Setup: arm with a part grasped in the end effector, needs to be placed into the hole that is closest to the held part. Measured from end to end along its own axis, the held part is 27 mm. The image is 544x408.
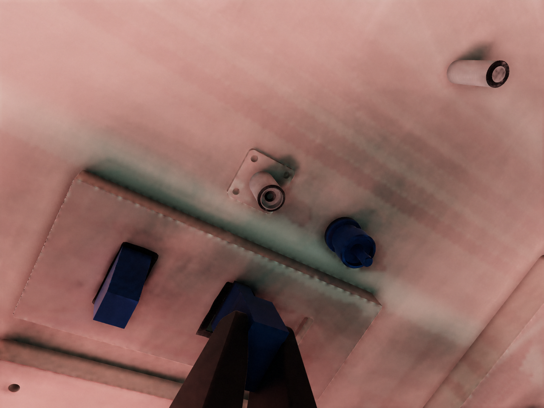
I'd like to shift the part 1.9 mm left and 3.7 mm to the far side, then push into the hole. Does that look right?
No. Tilt the part's tail end 5 deg left, pivoting on its leading end. Then make that move, and slide it straight in.
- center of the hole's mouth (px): (229, 314)
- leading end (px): (233, 305)
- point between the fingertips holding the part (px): (251, 321)
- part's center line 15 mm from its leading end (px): (244, 332)
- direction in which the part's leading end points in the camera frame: [-0.30, -0.30, 0.90]
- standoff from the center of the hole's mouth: 1.0 mm
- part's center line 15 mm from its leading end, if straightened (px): (240, 334)
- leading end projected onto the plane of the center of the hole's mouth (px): (233, 304)
